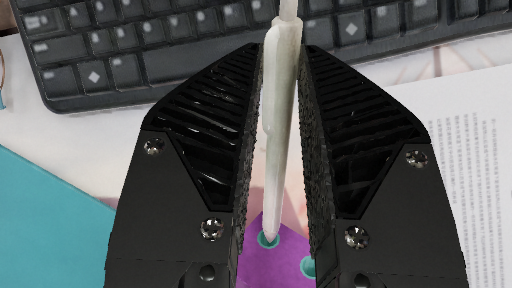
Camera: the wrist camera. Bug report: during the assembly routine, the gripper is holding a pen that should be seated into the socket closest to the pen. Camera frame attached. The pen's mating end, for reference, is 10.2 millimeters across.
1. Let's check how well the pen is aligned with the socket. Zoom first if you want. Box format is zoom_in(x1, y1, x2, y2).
zoom_in(220, 188, 320, 288)
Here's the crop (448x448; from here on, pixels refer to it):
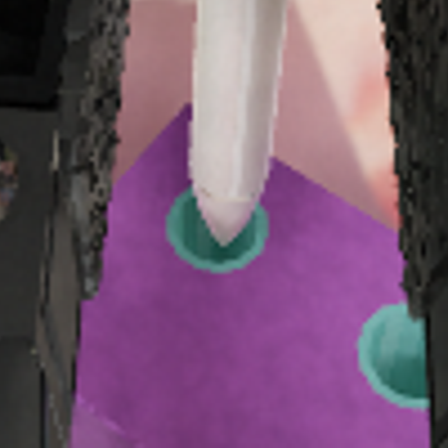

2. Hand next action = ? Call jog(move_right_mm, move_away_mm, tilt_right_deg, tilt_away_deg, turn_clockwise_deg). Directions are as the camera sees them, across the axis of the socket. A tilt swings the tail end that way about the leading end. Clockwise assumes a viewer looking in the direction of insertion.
jog(-1.0, 4.1, -1, -1, 0)

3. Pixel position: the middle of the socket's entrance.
(217, 225)

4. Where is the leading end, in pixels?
(223, 240)

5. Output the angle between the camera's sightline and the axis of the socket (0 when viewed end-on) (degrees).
31

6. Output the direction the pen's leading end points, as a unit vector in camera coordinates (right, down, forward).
[-0.01, 0.75, 0.66]

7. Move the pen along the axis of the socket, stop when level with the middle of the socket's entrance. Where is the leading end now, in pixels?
(222, 252)

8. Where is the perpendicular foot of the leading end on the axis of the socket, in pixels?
(217, 213)

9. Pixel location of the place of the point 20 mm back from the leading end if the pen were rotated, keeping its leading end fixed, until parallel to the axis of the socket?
(227, 157)

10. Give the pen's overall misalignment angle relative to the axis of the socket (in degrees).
1
